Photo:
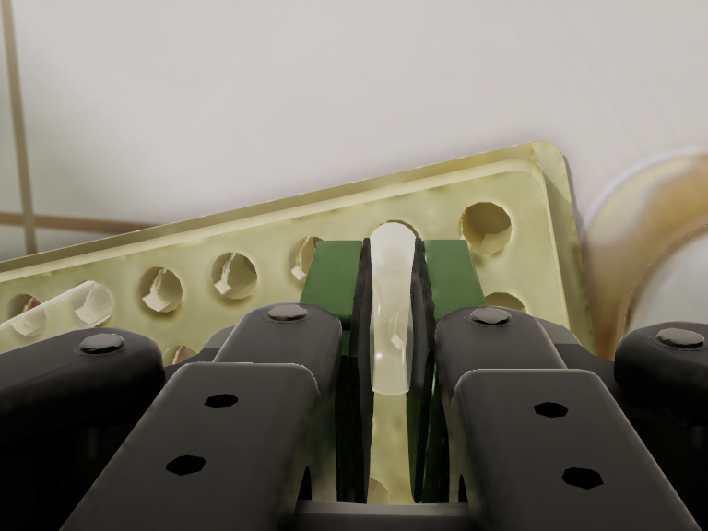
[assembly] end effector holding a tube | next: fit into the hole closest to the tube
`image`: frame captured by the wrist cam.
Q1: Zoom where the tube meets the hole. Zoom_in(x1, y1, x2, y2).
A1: zoom_in(290, 160, 460, 330)
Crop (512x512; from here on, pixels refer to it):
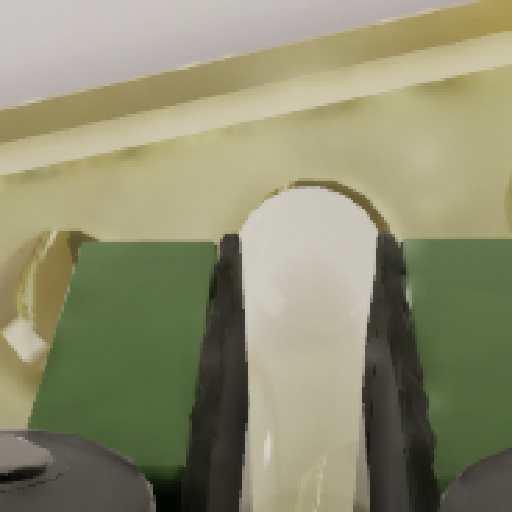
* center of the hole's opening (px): [317, 255]
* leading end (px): [308, 258]
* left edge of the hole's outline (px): [239, 251]
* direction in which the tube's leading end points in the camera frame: [0.05, -0.27, 0.96]
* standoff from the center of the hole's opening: 3.6 mm
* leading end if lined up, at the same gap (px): [308, 266]
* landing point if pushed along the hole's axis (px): [317, 247]
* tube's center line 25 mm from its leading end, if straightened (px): [236, 347]
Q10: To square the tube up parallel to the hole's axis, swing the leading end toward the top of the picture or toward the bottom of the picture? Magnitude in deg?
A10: 0.4 degrees down
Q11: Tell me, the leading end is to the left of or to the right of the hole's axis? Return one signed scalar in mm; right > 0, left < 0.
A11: 0.0
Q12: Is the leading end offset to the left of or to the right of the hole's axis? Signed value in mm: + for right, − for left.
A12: 0.0
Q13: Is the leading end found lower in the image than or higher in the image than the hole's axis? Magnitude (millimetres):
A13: 0.7 mm higher
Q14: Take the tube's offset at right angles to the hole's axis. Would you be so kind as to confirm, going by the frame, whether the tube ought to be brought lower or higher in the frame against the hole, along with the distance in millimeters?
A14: Lower, 0.7 mm
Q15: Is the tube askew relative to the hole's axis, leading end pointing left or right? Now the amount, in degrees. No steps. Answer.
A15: 10.9 degrees left
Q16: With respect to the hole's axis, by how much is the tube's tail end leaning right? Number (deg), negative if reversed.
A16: +10.9
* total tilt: 10.9 degrees
